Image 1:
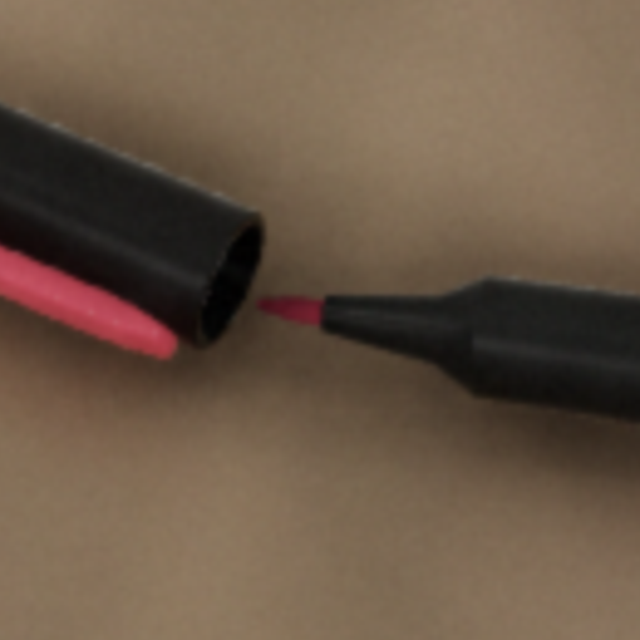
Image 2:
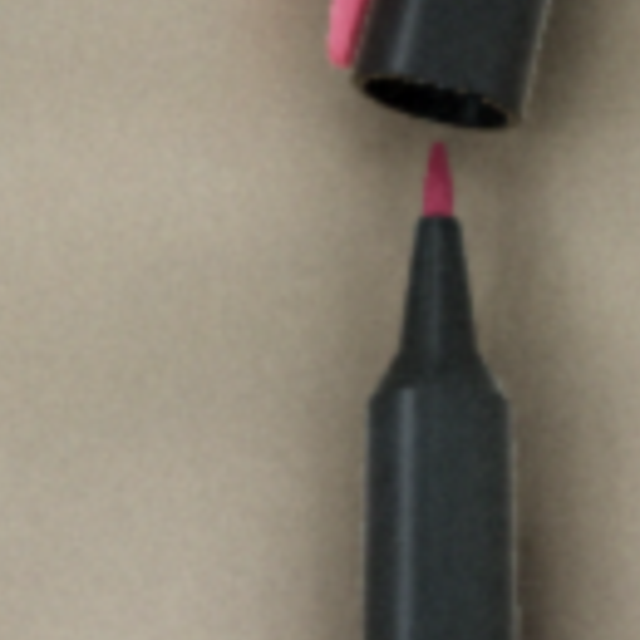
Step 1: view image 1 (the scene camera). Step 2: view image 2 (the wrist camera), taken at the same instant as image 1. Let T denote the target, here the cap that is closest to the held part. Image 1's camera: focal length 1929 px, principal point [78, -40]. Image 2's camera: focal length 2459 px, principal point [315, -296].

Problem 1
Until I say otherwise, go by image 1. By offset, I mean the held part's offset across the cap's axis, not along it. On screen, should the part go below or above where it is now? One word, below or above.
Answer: above

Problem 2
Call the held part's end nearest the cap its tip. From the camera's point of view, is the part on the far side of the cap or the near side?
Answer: The far side

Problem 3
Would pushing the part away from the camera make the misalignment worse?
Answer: Yes

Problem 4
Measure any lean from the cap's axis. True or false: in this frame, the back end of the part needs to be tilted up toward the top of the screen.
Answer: False

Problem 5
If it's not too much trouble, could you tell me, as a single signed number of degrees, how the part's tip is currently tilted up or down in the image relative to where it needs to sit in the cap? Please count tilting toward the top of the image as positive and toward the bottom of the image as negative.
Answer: -15.7°

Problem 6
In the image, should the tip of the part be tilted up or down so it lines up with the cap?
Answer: up
